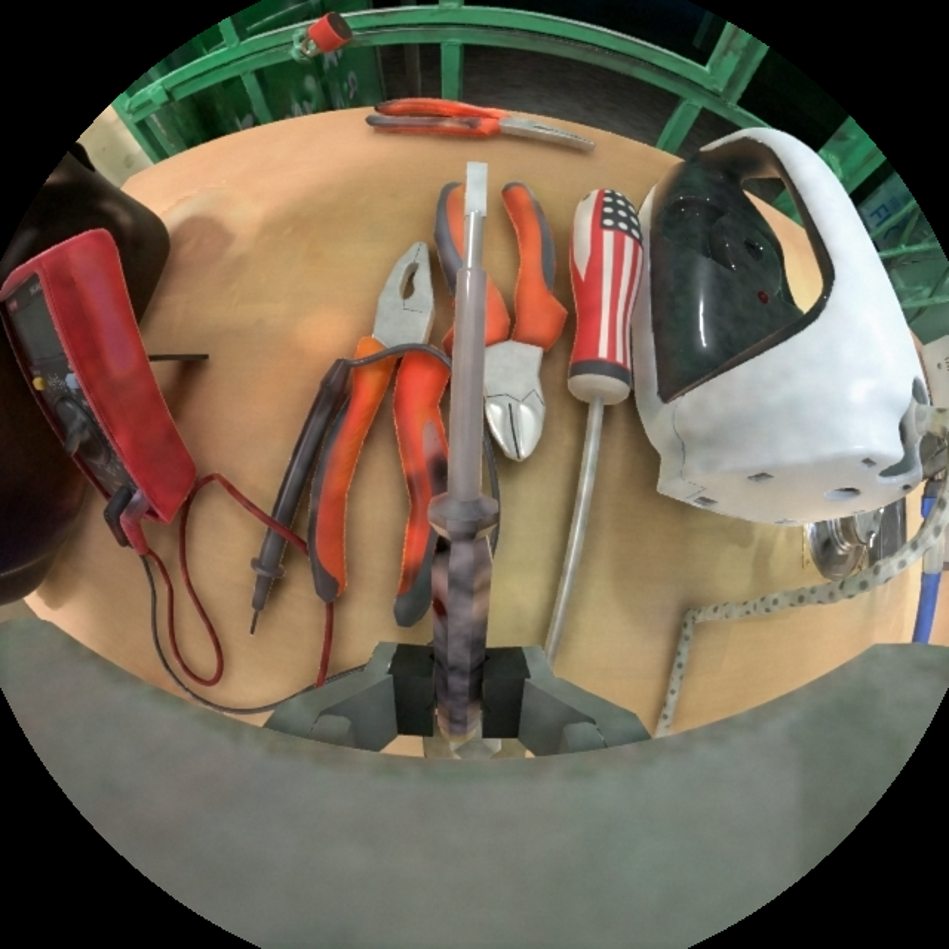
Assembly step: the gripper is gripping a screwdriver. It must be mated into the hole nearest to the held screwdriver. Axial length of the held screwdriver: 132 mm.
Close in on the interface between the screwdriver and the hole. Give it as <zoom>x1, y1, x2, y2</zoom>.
<zoom>350, 590, 570, 810</zoom>
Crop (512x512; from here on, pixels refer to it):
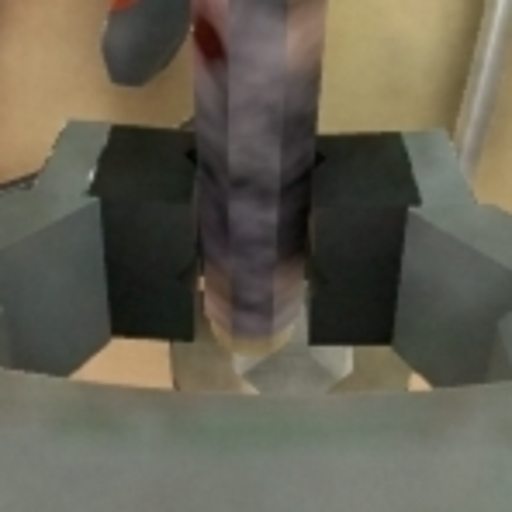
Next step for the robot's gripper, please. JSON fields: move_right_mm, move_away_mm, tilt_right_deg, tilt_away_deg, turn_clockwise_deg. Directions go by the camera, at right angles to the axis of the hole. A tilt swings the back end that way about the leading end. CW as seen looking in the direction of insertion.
{"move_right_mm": 5.2, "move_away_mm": 2.8, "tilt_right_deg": -1, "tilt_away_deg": 1, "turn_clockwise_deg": 0}
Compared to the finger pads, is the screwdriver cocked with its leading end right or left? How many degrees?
0 deg
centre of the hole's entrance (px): (292, 349)
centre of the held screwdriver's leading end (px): (252, 327)
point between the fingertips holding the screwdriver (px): (255, 178)
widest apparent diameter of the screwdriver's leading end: 80 px
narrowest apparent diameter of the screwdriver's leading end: 63 px
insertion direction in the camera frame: [-0.03, 0.95, 0.30]
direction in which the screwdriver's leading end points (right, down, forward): [-0.04, 0.95, 0.32]
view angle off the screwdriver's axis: 30 deg
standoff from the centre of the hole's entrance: 10.7 mm
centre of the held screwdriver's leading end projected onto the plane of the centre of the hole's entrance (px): (252, 365)
